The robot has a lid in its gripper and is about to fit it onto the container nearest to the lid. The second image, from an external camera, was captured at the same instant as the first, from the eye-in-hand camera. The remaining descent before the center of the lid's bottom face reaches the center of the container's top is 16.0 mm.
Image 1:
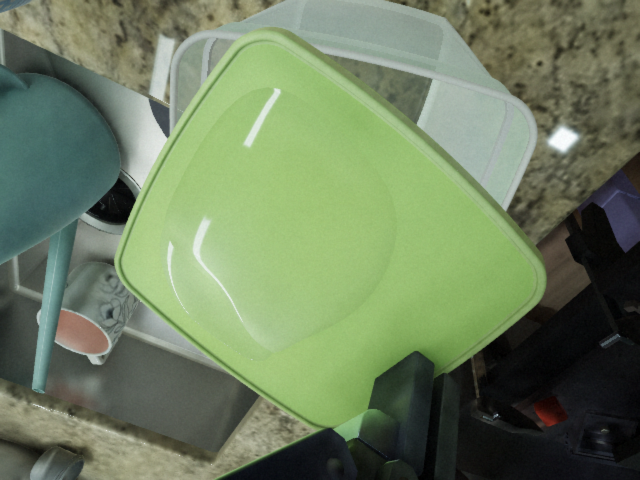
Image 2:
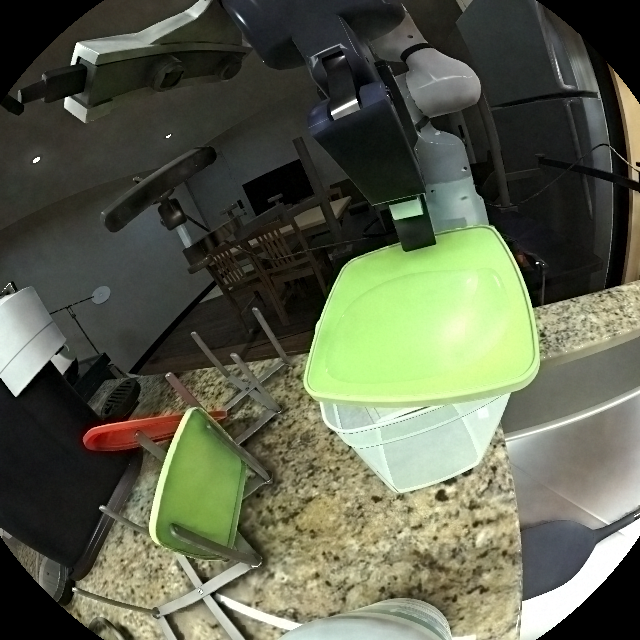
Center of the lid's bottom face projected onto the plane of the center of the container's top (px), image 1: (313, 235)
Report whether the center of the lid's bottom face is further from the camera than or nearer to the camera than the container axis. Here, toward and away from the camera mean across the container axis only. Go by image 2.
Nearer
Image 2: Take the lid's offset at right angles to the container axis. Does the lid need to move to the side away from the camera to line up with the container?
Yes
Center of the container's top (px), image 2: (405, 331)
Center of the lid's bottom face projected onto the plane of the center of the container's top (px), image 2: (421, 329)
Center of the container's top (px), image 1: (326, 219)
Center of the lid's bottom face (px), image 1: (304, 267)
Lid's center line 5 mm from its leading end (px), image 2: (413, 298)
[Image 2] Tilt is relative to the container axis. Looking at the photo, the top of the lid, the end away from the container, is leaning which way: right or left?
left
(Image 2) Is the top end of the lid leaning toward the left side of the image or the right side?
Left side
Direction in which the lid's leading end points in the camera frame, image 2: [0.51, 0.64, 0.57]
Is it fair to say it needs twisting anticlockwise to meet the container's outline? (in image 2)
Yes
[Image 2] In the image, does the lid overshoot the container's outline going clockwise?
Yes.
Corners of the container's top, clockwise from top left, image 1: (156, 8), (572, 100), (431, 348), (179, 290)
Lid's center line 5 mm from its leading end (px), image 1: (300, 276)
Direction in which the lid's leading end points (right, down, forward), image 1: [0.26, -0.46, 0.85]
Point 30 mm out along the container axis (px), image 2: (393, 284)
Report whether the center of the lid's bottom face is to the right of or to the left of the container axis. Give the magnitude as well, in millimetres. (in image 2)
Right, 8.9 mm
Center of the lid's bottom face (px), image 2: (416, 305)
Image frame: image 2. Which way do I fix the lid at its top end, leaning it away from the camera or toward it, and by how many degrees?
Away from the camera, 10.2°
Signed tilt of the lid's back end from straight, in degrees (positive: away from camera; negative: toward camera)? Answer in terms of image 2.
-10.2°
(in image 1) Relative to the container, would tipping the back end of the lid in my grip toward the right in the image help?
Yes
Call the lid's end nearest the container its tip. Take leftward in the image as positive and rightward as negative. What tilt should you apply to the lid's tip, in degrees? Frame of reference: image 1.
8.4°
